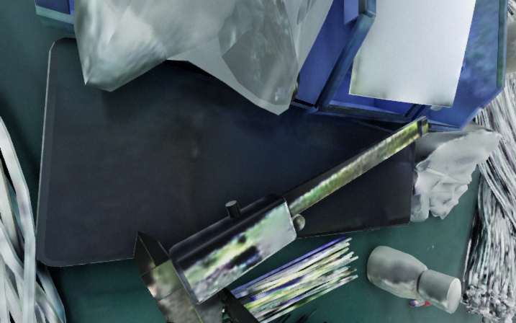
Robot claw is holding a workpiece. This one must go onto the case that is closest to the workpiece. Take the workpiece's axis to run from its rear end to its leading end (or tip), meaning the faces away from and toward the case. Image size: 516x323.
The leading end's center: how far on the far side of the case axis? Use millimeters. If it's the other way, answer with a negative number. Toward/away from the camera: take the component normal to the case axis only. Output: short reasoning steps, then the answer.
Leading end at (334, 180), case at (315, 173)
Gap along the axis ≈ 20.7 mm
Pushed straight on, it lands at (314, 178)
Its miss has a component of 0.3 px to the near side
Scale that way ≈ 0.95 px/mm
Offset = 0.3 / 0.95 = 0.3 mm
=> -0.3

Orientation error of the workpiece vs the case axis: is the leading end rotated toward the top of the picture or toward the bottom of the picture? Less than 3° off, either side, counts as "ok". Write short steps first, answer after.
Leading end at (334, 180)
10 mm back along its center line: (345, 182)
If it were straight, that would be at (346, 181)
The difference has a component of 1.4 px toward the bottom of the picture
At about 1.5 px/mm, that's 1.4 / 1.5 = 0.9 mm
Its rear end leans asin(0.9 / 10) = 5° that way, so its leading end points toward the top of the picture
=> Up

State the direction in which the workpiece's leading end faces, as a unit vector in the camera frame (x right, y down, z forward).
[-0.52, -0.13, 0.85]

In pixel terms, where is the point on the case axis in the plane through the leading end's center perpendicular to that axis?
(335, 174)
